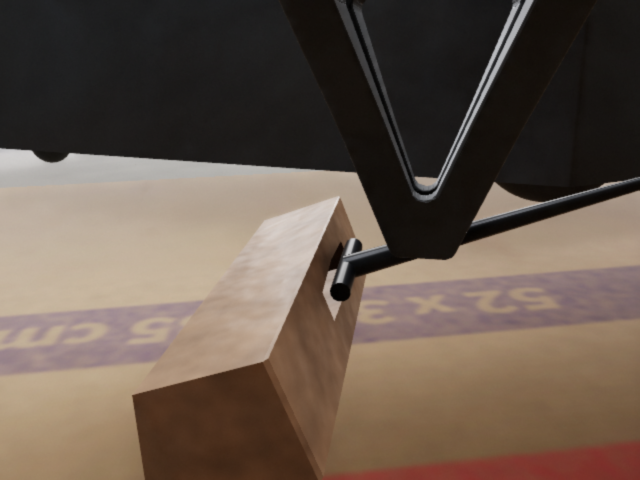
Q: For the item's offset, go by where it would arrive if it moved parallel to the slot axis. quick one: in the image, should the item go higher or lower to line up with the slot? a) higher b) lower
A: b

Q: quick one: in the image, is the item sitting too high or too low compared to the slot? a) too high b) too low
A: a
